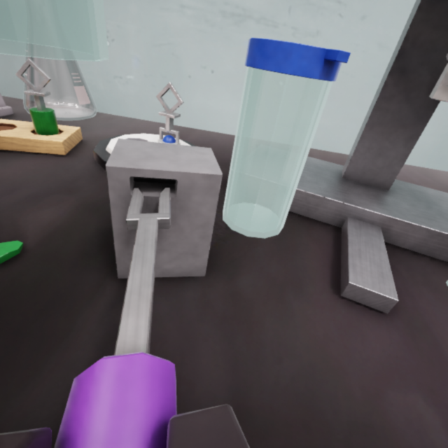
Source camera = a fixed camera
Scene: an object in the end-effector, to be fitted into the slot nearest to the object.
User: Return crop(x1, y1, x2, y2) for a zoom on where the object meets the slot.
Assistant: crop(40, 140, 200, 300)
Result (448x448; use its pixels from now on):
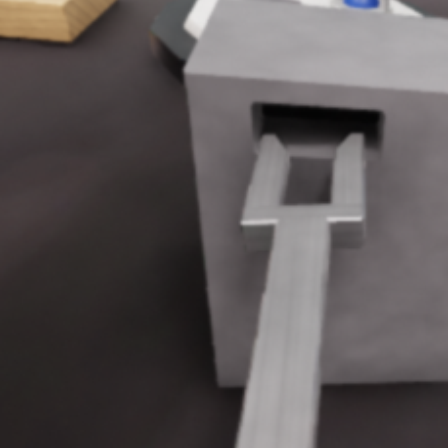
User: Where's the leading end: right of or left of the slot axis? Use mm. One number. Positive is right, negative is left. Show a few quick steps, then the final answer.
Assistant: Leading end at x=314, y=145, slot at x=319, y=132
Gap along the axis ≈ 0.7 mm
Pushed straight in, it lands at x=315, y=143
Its miss has a component of 3.4 px left
Scale that way ≈ 7.26 px/mm
Offset = 3.4 / 7.26 = 0.5 mm
Answer: -0.5
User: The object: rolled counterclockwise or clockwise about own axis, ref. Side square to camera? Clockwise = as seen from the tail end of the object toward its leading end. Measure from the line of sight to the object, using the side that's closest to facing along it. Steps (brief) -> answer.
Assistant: Across its leading end, its midline runs from x=263, y=146 to x=364, y=145
Square to the camera, that would run from x=263, y=138 to x=364, y=153
So it's rolled about 11° counterclockwise
Answer: Counterclockwise
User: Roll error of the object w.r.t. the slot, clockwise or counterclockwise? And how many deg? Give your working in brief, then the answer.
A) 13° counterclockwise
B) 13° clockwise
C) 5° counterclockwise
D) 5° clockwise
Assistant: Across its leading end, its midline runs from x=263, y=146 to x=364, y=145
Matched to the slot, that would run from x=263, y=142 to x=364, y=149
So it's rolled about 5° counterclockwise
Answer: C
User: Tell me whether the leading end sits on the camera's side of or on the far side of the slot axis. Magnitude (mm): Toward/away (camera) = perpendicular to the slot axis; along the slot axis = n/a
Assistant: Far side, 1.8 mm
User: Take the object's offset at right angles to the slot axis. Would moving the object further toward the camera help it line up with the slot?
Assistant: Yes
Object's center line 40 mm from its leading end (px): x=291, y=341
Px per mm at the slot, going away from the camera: 6.3
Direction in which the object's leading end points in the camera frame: [-0.17, -0.58, 0.80]
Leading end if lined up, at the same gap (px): x=319, y=135
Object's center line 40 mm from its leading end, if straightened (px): x=298, y=340
